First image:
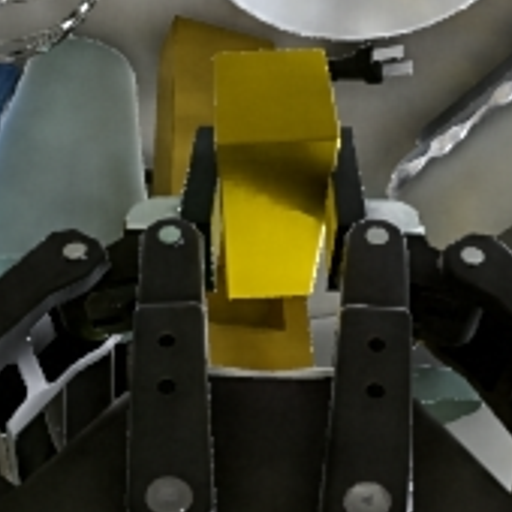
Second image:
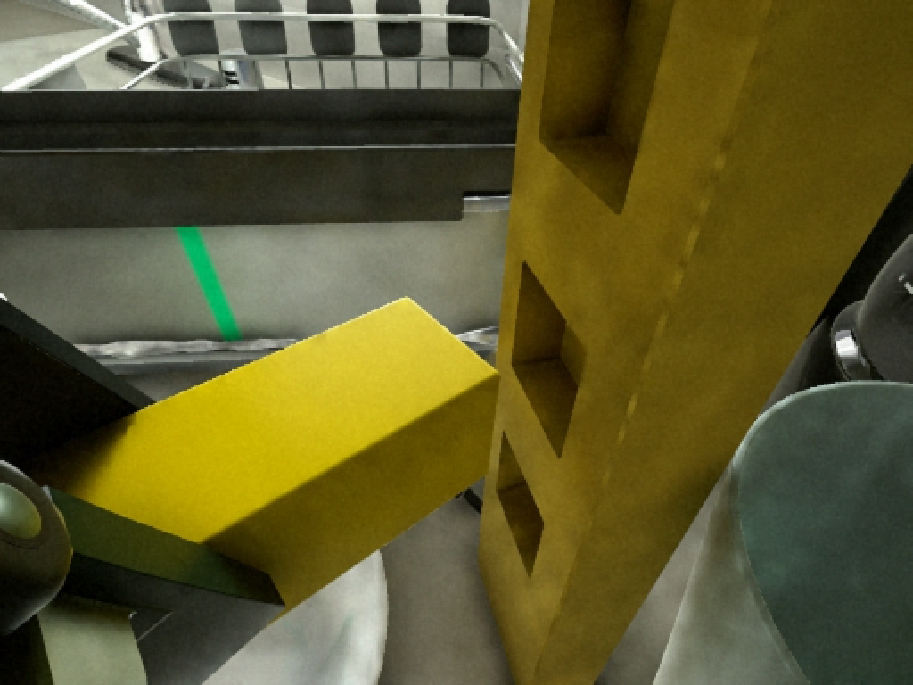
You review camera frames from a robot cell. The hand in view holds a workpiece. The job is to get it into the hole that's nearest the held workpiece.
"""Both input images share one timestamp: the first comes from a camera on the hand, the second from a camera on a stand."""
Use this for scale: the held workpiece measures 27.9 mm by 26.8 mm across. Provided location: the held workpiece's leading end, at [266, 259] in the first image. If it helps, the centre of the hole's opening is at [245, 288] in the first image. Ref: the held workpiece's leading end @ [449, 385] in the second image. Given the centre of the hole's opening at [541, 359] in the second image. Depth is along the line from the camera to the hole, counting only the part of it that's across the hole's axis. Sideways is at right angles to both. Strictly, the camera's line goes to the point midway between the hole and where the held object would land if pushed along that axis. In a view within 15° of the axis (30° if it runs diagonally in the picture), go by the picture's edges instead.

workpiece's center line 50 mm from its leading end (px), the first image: [270, 173]
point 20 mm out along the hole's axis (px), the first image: [269, 263]
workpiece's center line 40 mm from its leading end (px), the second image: [246, 498]
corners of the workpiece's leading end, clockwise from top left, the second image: [407, 293], [504, 373], [490, 474], [411, 394]
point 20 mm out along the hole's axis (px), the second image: [443, 377]
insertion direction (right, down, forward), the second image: [0.96, -0.16, 0.21]
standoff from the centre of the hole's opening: 19 mm
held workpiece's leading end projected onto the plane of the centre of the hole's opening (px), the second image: [540, 368]
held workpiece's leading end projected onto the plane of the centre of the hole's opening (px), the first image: [244, 283]
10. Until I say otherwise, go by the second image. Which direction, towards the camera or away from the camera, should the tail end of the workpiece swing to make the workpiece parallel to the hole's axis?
away
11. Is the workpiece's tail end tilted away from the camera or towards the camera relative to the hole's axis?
towards
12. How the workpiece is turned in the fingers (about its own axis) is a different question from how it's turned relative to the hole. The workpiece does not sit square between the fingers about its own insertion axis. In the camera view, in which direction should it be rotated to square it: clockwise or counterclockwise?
Clockwise
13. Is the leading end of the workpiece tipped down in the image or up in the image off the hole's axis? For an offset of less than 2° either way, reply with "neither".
up
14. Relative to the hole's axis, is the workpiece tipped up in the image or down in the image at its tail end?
down
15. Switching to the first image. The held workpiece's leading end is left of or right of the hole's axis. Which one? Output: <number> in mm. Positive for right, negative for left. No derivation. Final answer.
-2
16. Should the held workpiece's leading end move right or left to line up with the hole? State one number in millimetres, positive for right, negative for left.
+2
